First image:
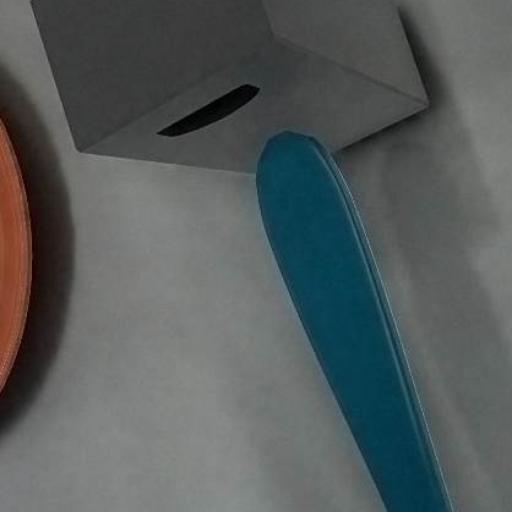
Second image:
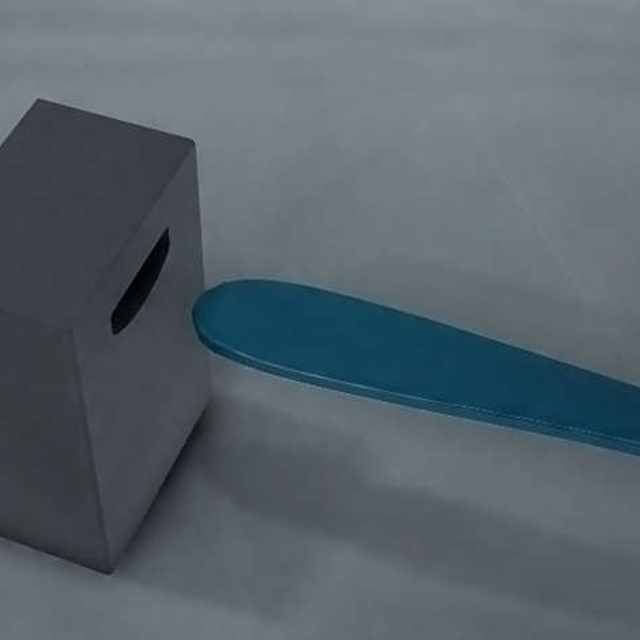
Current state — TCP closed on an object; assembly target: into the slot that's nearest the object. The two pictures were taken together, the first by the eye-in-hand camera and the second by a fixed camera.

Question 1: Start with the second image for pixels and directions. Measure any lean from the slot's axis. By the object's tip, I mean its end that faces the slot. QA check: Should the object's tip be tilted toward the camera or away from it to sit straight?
The tip should be tilted 3.5° away from the camera.
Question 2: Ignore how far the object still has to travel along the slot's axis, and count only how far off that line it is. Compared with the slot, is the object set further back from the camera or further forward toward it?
Further back
